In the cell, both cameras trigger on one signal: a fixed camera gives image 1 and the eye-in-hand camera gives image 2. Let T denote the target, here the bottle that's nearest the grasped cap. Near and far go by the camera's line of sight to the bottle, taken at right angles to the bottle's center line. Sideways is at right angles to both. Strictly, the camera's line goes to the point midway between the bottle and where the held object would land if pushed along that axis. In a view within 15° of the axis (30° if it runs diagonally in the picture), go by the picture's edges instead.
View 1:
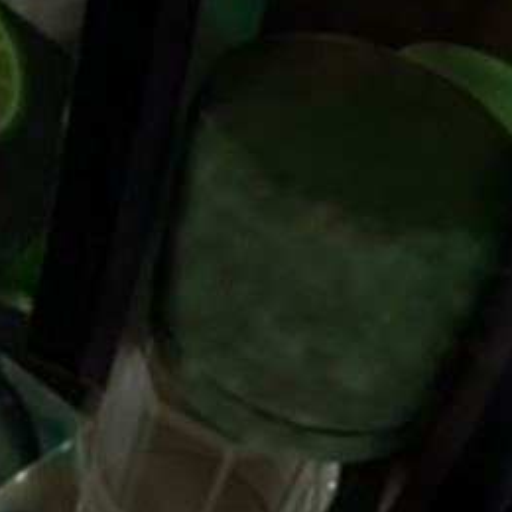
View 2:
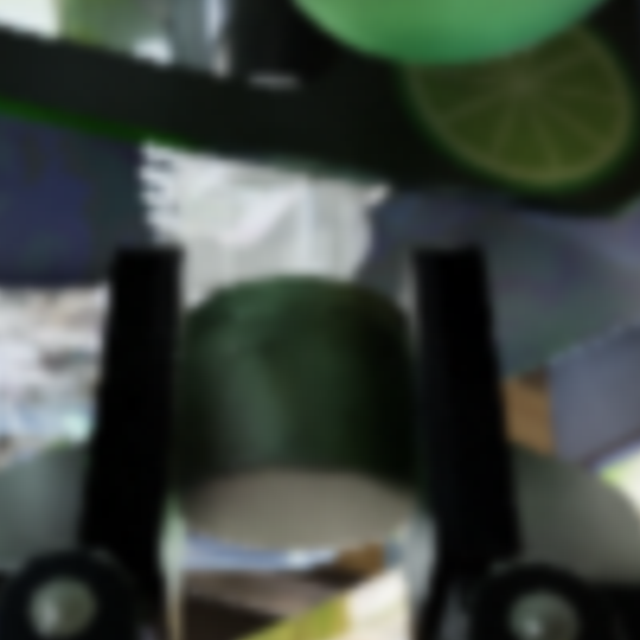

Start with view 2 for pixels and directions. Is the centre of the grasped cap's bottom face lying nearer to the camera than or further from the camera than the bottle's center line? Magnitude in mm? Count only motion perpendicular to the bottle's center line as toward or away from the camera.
1.7 mm nearer

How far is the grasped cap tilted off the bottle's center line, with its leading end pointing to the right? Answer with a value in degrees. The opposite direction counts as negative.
0

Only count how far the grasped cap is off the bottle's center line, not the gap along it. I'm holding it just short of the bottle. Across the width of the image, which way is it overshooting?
To the right.
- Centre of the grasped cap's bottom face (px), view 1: [300, 335]
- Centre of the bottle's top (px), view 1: [241, 356]
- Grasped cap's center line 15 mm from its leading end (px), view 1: [353, 182]
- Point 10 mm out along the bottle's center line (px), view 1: [271, 262]
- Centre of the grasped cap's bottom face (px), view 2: [295, 337]
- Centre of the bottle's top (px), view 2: [260, 321]
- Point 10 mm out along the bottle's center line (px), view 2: [258, 402]
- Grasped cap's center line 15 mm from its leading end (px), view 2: [295, 467]
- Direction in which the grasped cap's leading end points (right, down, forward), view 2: [0.05, -0.89, 0.46]
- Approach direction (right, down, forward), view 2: [0.05, -0.88, 0.46]
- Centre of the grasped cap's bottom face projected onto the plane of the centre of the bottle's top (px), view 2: [296, 313]
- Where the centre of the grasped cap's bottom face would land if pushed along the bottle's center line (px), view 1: [290, 362]

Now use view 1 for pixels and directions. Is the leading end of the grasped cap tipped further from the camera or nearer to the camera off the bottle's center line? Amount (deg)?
0 deg
